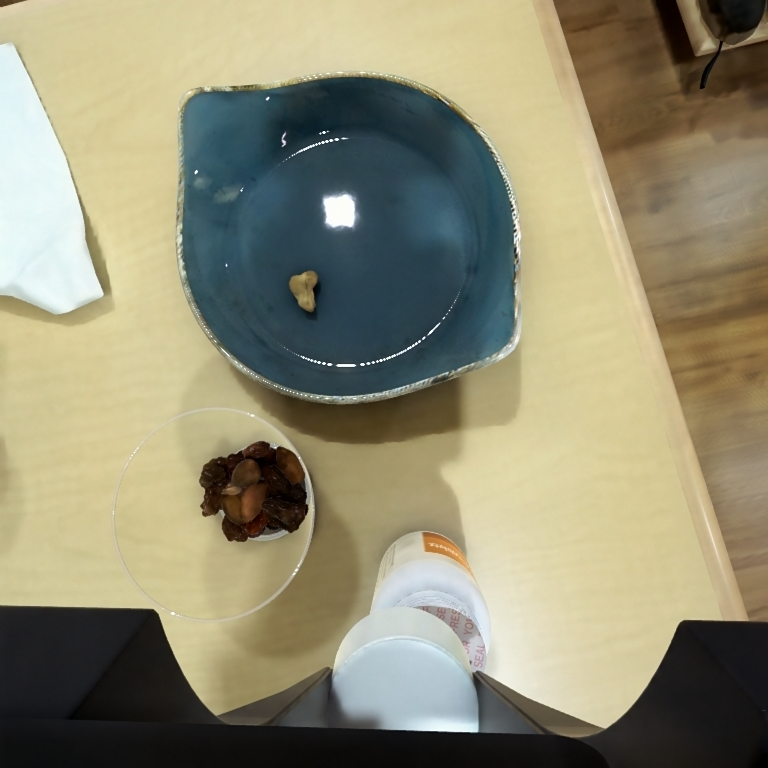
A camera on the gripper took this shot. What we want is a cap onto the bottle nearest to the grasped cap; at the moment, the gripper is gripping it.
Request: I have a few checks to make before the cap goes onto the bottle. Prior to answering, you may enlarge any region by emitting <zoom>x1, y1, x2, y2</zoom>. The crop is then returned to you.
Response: <zoom>230, 488, 510, 768</zoom>
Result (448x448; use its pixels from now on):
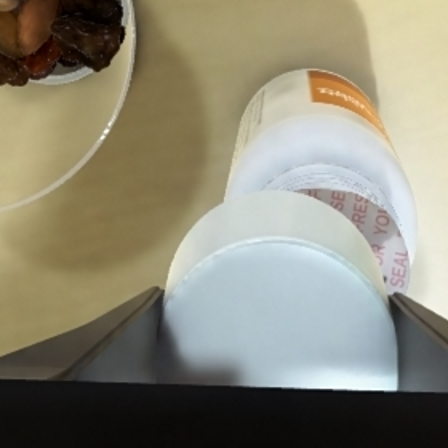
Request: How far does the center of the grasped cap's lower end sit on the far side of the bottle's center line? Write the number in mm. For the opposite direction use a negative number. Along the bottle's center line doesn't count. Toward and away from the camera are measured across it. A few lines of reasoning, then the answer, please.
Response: Leading end at [275, 300], bottle at [324, 271]
Gap along the axis ≈ 14.0 mm
Pushed straight on, it lands at [276, 264]
Its miss has a component of 7.5 px nearer to the camera
Scale that way ≈ 4.82 px/mm
Offset = 7.5 / 4.82 = 1.6 mm
=> -1.6
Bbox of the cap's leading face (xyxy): [166, 189, 385, 411]
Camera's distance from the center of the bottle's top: 18.0 cm
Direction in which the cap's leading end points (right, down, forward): [0.03, 0.02, 1.00]
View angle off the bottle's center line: 26°
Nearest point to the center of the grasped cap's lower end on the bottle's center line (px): [328, 308]
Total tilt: 5°
